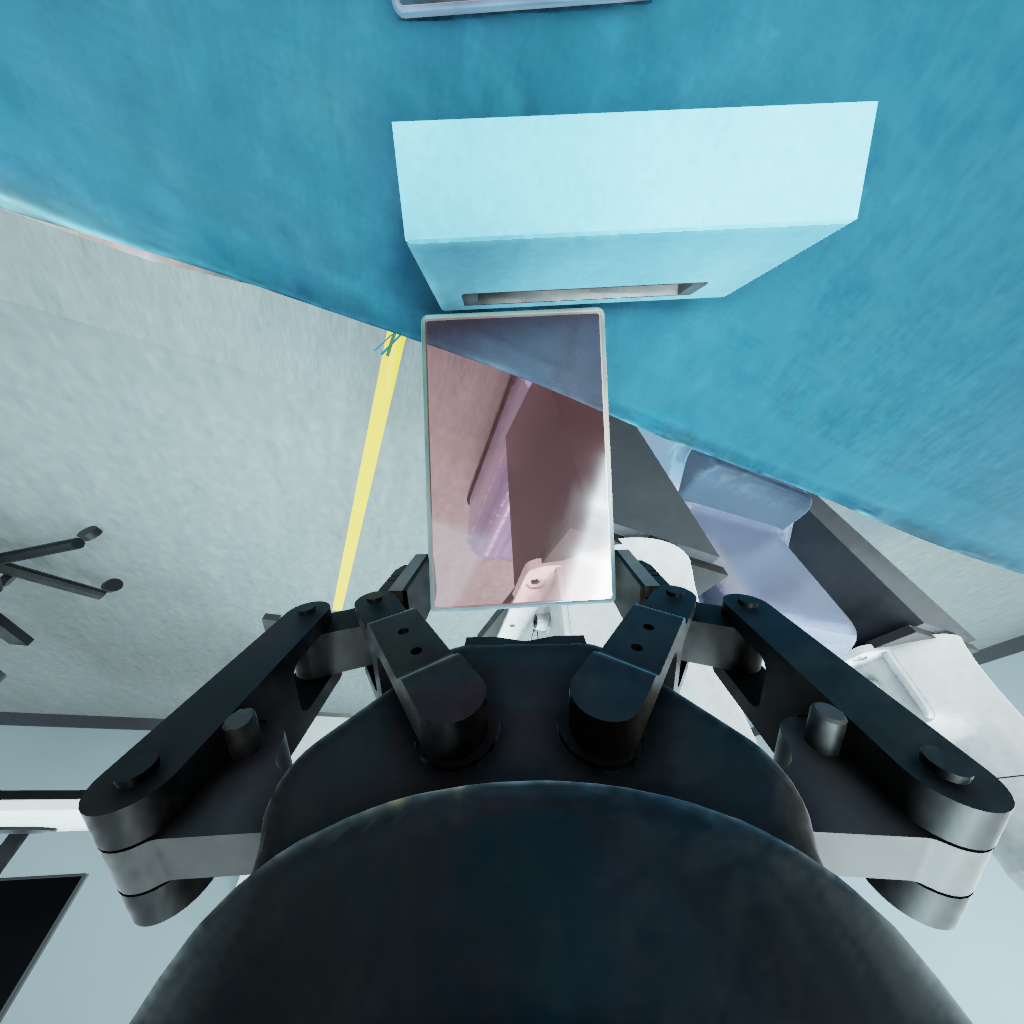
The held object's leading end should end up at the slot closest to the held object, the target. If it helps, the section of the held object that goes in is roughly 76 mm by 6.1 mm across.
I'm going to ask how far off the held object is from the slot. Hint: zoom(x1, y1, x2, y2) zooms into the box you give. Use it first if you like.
zoom(110, 210, 740, 840)
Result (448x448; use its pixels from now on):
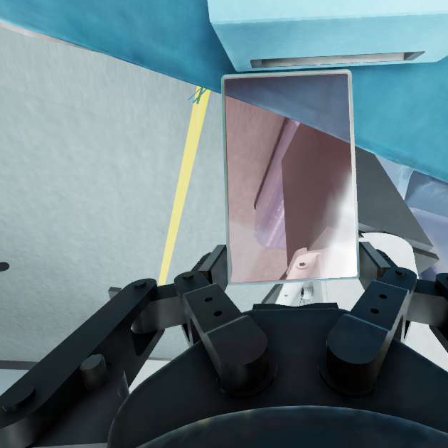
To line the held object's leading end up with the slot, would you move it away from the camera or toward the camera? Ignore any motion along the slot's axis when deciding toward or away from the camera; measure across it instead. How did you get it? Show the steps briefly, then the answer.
Leading end at [285, 73], slot at [335, 60]
Gap along the axis ≈ 2.0 mm
Pushed straight in, it lands at [285, 69]
Its miss has a component of 4.5 px away from the camera
Scale that way ≈ 0.64 px/mm
Offset = 4.5 / 0.64 = 7.0 mm
=> Toward
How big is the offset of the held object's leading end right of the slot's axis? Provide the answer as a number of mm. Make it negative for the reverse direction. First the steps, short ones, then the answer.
Leading end at [285, 73], slot at [335, 60]
Gap along the axis ≈ 2.0 mm
Pushed straight in, it lands at [285, 69]
Its miss has a component of 51.0 px left
Scale that way ≈ 1.8 px/mm
Offset = 51.0 / 1.8 = 28.3 mm
=> -28.3
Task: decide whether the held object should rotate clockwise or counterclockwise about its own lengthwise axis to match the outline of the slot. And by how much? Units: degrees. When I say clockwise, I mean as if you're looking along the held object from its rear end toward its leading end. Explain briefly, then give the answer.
Across its leading end, its midline runs from [222, 76] to [348, 70]
Matched to the slot, that would run from [222, 75] to [348, 71]
So it's rolled about 2° counterclockwise
=> Clockwise, 2°
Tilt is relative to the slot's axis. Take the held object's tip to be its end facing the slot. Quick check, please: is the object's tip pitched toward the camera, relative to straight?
No
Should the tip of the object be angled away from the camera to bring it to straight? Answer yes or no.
no
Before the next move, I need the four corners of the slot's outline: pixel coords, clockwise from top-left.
[260, 59], [415, 52], [404, 60], [261, 67]
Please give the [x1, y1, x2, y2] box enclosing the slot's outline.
[260, 52, 415, 67]
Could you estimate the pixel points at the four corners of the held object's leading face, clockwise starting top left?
[221, 73], [350, 67], [347, 72], [224, 79]
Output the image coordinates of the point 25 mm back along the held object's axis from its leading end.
[287, 117]
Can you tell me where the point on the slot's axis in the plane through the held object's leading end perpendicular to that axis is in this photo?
[335, 64]
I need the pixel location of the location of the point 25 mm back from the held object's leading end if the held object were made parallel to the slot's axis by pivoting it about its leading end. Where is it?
[287, 119]
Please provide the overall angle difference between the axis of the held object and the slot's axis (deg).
11°
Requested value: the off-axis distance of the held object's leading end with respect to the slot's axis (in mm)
29.2 mm
